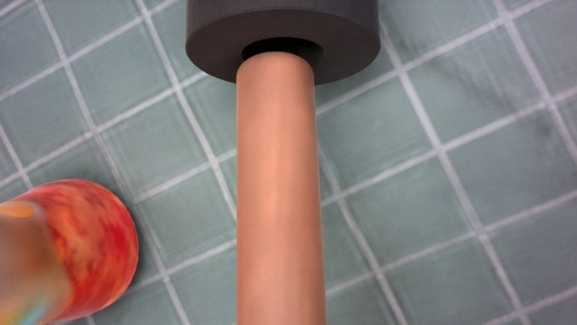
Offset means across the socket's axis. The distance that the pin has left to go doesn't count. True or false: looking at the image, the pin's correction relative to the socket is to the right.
True

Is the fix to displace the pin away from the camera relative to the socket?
No

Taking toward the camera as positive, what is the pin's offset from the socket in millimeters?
-4 mm

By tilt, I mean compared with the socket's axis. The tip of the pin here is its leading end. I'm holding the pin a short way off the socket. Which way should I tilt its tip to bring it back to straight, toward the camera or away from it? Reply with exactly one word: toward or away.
toward
